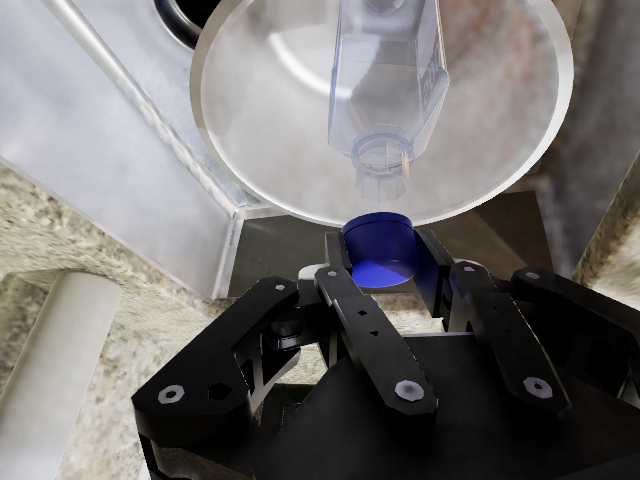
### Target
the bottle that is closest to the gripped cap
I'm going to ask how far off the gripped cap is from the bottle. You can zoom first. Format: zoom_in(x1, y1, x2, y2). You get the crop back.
zoom_in(260, 130, 440, 310)
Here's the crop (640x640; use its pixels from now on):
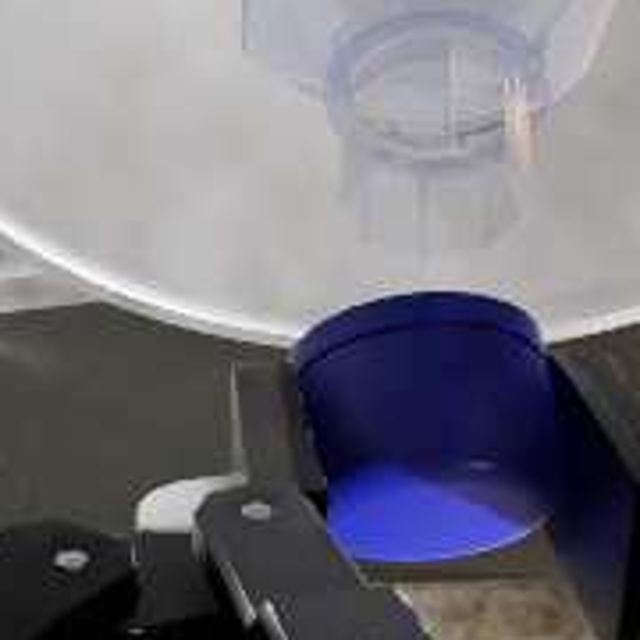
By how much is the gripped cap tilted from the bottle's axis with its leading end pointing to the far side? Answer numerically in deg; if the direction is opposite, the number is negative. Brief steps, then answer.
If it were straight, the gripped cap would be seen about 58° from end-on
It's seen about 62° from end-on
Its rear end leans 62 - 58 = 4° to the far side, so its leading end points to the near side
Answer: -4
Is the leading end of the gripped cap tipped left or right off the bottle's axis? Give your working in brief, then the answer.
Leading end at (413, 358)
20 mm back along its center line: (433, 506)
If it were straight, that would be at (411, 502)
The difference has a component of 21.5 px right
At about 8.61 px/mm, that's 21.5 / 8.61 = 2.5 mm
Its rear end leans asin(2.5 / 20) = 7° that way, so its leading end points left
Answer: left
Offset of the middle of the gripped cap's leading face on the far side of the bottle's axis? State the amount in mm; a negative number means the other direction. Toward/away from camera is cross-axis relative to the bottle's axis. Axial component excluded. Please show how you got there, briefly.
Leading end at (413, 358), bottle at (435, 210)
Gap along the axis ≈ 26.0 mm
Pushed straight on, it lands at (415, 193)
Its miss has a component of 17.2 px to the near side
Scale that way ≈ 4.63 px/mm
Offset = 17.2 / 4.63 = 3.7 mm
Answer: -3.7
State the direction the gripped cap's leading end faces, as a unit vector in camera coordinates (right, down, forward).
[-0.05, -0.89, 0.46]
